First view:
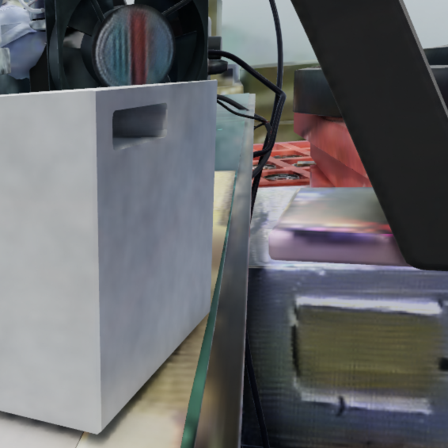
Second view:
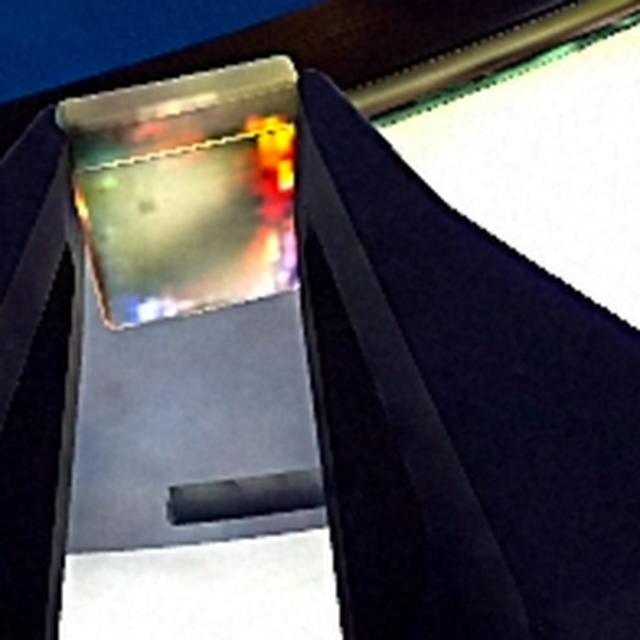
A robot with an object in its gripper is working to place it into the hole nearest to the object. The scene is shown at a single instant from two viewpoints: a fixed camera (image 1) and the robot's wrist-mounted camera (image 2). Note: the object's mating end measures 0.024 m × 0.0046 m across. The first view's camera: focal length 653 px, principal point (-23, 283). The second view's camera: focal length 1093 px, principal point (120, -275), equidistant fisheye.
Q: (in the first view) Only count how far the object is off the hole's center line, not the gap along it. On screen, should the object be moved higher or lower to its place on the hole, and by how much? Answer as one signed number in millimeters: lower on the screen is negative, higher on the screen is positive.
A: +15.2 mm

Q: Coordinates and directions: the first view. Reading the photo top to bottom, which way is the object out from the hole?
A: Toward the bottom

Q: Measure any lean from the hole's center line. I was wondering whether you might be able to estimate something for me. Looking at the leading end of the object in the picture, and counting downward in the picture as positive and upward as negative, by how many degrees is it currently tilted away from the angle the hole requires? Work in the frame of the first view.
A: +2°

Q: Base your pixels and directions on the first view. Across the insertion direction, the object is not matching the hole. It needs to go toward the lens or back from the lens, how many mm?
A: Toward the lens, 7.1 mm.

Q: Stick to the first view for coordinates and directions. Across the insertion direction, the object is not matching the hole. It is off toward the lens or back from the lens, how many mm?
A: Back from the lens, 7.1 mm.

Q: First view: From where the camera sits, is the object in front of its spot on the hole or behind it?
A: behind
